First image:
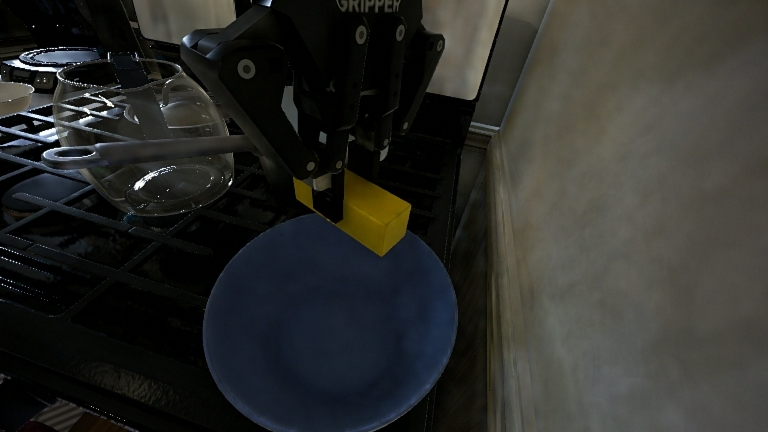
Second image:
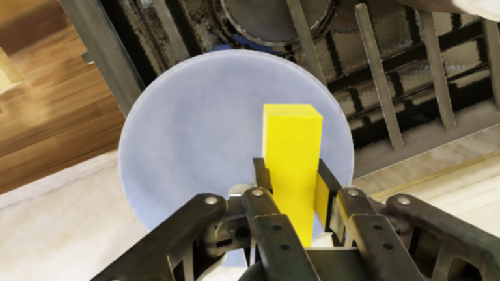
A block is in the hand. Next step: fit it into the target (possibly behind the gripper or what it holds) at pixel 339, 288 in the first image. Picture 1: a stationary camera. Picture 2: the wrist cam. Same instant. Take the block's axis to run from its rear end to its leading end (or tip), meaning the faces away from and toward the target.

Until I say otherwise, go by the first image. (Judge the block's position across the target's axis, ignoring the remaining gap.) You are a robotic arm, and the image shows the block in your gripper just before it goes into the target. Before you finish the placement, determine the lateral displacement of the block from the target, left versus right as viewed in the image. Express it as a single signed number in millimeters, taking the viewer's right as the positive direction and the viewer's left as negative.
+5.2 mm
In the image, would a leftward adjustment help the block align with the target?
Yes
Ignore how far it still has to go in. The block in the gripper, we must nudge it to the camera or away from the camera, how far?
To the camera, 31.3 mm.
